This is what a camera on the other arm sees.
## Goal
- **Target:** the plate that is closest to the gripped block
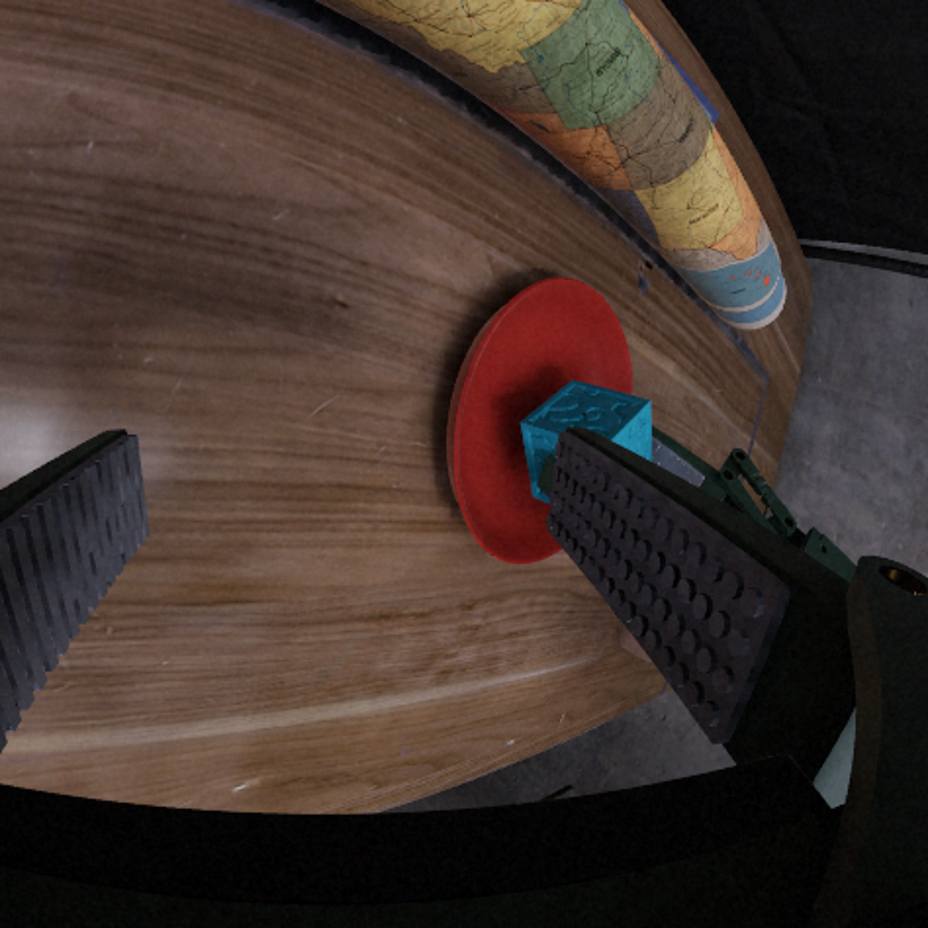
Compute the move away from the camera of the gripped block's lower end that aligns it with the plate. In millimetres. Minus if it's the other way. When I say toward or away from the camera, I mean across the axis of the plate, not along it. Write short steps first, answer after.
Leading end at (553, 438), plate at (561, 426)
Gap along the axis ≈ 4.3 mm
Pushed straight in, it lands at (547, 436)
Its miss has a component of 11.5 px nearer to the camera
Scale that way ≈ 0.98 px/mm
Offset = 11.5 / 0.98 = 11.7 mm
Final answer: 11.7
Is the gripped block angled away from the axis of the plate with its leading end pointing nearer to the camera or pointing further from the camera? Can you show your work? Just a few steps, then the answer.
If it were straight, the gripped block would be seen about 55° from end-on
It's seen about 58° from end-on
Its back end leans 58 - 55 = 3° further from the camera, so its leading end points nearer to the camera
Final answer: nearer
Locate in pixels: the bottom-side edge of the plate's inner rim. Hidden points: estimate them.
(524, 561)
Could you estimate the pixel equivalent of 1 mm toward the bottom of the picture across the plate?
1.7
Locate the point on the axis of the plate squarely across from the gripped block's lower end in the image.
(567, 428)
